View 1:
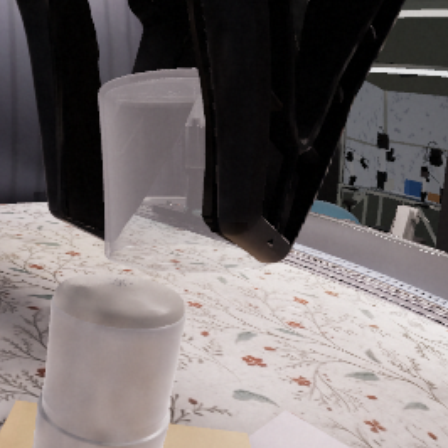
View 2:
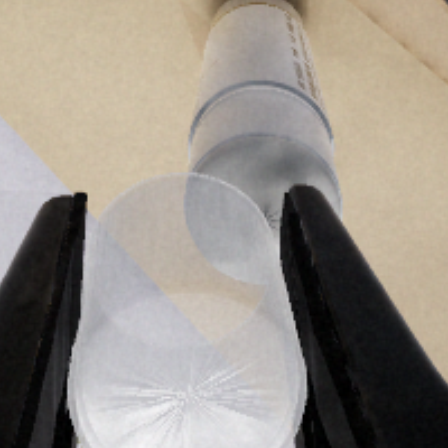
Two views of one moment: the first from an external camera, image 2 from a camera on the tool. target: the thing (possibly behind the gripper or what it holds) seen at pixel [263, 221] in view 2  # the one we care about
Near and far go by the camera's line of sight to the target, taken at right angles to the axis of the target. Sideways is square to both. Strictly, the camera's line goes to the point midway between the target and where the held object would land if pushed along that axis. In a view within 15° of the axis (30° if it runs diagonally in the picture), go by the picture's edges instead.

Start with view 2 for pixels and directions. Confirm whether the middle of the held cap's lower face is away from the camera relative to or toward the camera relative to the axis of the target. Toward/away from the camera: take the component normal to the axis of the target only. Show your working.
View 2: leading end at [181, 262], target at [263, 221]
View 1: leading end at [188, 255], target at [121, 282]
Let g be the gap along the axis, d the offset away from view 2's camera, and s the offset to the right in view 2
s ≈ -11.0 mm
In view 2 it looks 5.2 mm out along the axis: 0.49 g + 0.87 d + 0.08 s = 5.2
In view 1 it looks 5.0 mm out along the axis: 0.96 g + 0.2 d + 0.2 s = 5.0
Solving: g = 6.8 mm, d = 3.1 mm
Answer: away
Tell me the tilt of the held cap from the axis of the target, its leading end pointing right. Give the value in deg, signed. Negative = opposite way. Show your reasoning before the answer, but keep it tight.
Leading end at [181, 262]
20 mm back along its center line: [186, 364]
If it were straight, that would be at [165, 366]
The difference has a component of 20.6 px right
At about 9.06 px/mm, that's 20.6 / 9.06 = 2.3 mm
Its back end leans asin(2.3 / 20) = 7° that way, so its leading end points left
Answer: -7
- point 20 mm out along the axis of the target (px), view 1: [128, 160]
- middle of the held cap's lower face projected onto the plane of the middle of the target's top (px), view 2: [185, 235]
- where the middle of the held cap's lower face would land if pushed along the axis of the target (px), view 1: [182, 299]
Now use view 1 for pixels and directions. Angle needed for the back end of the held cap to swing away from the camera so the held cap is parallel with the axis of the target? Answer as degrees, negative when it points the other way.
-3
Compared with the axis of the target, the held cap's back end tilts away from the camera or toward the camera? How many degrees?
away, 3°
